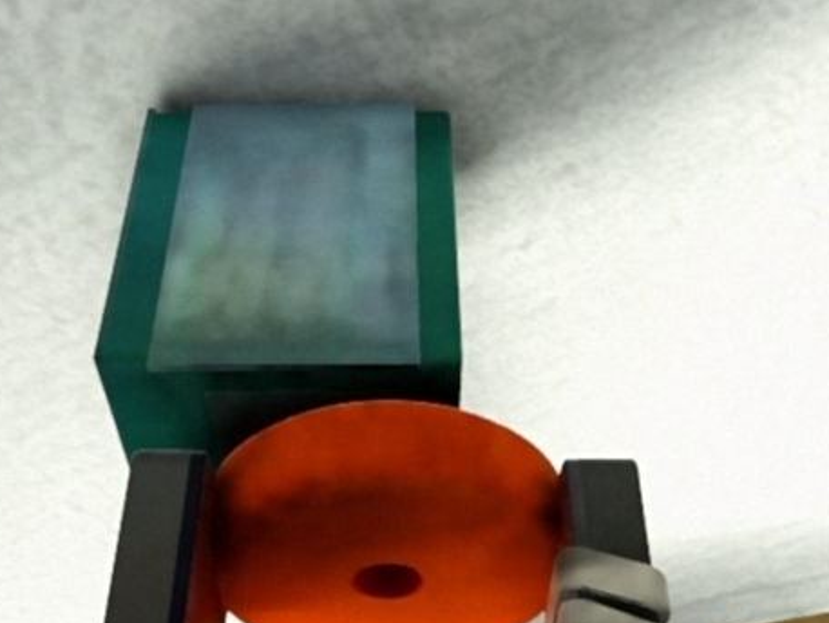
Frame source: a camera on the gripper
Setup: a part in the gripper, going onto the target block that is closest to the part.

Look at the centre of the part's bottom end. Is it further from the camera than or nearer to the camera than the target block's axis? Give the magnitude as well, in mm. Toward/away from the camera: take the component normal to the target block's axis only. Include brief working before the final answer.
Leading end at (387, 502), target block at (288, 446)
Gap along the axis ≈ 4.5 mm
Pushed straight on, it lands at (387, 465)
Its miss has a component of 16.3 px further from the camera
Scale that way ≈ 5.66 px/mm
Offset = 16.3 / 5.66 = 2.9 mm
=> 2.9 mm further
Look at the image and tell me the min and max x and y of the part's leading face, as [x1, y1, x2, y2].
[209, 392, 564, 588]
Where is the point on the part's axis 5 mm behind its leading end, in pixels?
(387, 544)
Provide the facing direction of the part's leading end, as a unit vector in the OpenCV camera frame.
[-0.02, -0.77, 0.64]
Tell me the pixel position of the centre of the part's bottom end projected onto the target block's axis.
(286, 482)
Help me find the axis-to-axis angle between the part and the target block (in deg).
1
